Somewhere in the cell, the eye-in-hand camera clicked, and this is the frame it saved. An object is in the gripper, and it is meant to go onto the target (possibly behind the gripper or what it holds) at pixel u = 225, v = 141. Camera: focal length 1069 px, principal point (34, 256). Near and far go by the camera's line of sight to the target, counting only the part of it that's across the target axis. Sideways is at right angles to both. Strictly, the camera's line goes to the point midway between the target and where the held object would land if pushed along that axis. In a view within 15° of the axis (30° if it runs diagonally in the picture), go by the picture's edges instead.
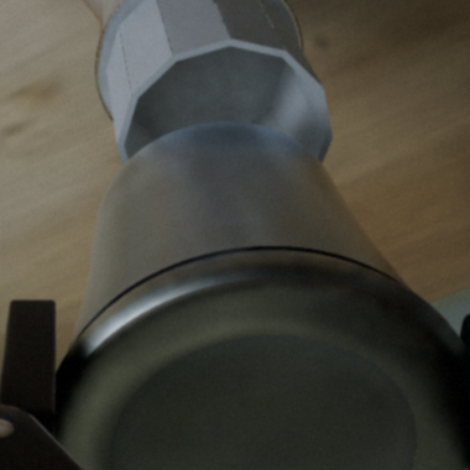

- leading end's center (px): (217, 230)
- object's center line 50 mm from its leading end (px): (249, 396)
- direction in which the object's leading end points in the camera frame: [0.04, -0.55, 0.84]
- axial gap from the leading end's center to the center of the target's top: 9.7 mm
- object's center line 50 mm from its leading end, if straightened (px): (262, 390)
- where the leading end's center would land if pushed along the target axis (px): (210, 206)

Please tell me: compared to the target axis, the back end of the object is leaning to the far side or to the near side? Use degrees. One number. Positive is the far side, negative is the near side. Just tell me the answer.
0.8

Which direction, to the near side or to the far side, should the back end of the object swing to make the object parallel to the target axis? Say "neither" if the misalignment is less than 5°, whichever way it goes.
neither

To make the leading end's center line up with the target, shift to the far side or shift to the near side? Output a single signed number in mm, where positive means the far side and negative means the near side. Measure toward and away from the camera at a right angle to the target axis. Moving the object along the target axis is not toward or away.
-13.2

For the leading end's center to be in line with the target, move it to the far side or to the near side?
near side

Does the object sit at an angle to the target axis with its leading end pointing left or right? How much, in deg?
right, 2.6°

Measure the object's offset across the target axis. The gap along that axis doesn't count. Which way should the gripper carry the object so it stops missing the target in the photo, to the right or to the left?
It should carry it to the right.

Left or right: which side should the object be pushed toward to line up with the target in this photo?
right
